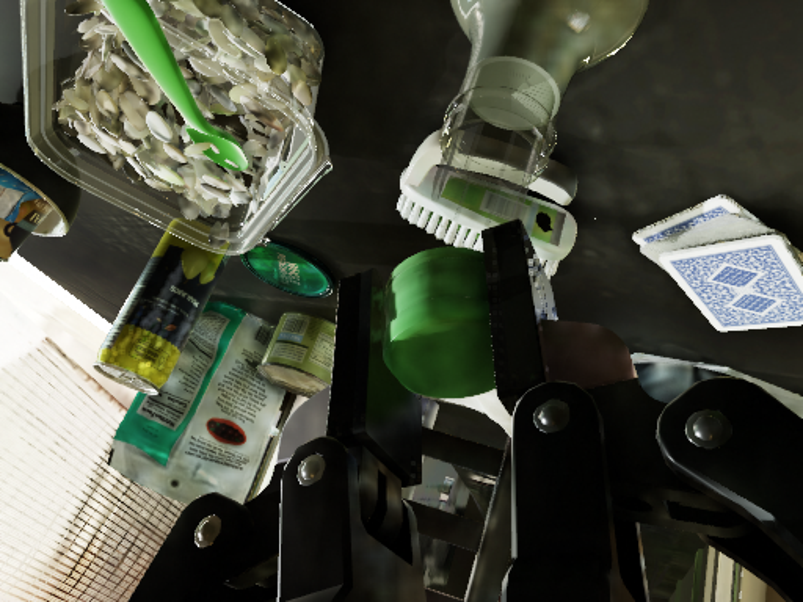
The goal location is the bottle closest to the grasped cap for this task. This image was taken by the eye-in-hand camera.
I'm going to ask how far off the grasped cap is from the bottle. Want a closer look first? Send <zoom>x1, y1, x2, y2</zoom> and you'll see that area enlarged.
<zoom>290, 100, 630, 440</zoom>
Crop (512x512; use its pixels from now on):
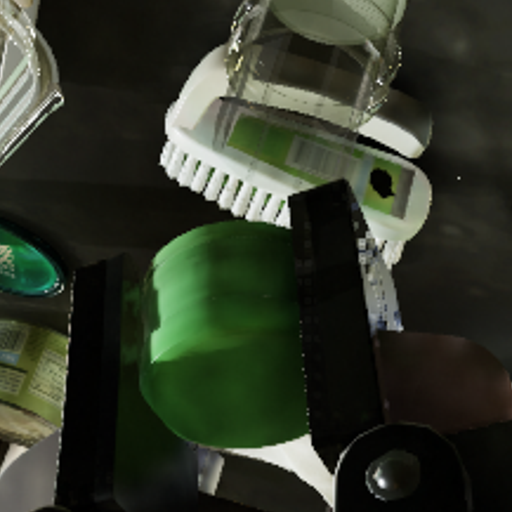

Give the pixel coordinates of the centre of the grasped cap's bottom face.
(239, 287)

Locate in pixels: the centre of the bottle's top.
(279, 154)

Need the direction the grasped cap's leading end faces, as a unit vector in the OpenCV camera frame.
[0.01, -0.75, 0.67]

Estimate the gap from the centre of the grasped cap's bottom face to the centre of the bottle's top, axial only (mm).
21

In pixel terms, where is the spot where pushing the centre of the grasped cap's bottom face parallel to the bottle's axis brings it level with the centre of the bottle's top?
(279, 163)

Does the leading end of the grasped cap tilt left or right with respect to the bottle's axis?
left

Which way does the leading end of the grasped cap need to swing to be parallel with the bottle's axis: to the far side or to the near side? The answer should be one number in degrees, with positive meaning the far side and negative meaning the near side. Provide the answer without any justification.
-17.6

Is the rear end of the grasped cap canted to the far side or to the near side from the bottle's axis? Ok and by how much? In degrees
17.6 deg to the near side

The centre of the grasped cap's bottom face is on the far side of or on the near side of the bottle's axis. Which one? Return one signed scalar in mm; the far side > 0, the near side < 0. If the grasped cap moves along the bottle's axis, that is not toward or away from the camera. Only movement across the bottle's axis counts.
+2

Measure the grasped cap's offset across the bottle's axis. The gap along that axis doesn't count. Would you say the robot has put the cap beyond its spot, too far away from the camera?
Yes
